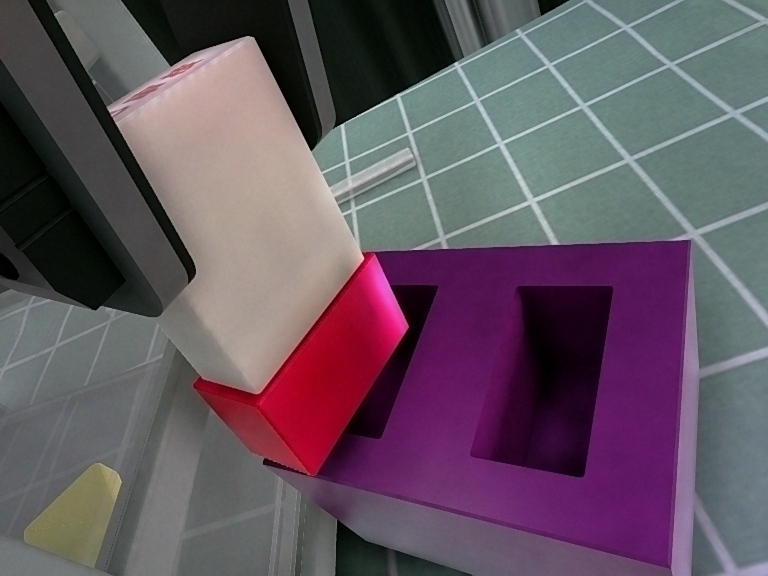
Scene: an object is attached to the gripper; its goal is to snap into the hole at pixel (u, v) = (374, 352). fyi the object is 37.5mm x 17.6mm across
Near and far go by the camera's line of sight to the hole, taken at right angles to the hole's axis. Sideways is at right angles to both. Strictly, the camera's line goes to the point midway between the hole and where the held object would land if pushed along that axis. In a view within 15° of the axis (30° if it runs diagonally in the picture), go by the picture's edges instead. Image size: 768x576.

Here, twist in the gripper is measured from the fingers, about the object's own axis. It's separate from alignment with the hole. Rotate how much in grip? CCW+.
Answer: +6°
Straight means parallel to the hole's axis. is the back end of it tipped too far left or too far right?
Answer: right
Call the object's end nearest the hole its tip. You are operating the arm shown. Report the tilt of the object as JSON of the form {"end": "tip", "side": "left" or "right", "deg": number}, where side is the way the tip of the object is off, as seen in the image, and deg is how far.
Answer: {"end": "tip", "side": "left", "deg": 7}
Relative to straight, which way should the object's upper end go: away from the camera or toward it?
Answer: Its upper end should go toward the camera.
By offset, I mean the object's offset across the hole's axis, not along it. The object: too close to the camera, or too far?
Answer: Too close
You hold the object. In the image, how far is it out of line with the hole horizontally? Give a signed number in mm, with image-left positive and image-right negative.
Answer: +11.4 mm
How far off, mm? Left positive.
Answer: 11.4 mm
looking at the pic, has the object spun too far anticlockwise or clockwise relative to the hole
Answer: clockwise
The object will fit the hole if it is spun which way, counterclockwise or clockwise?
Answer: counterclockwise
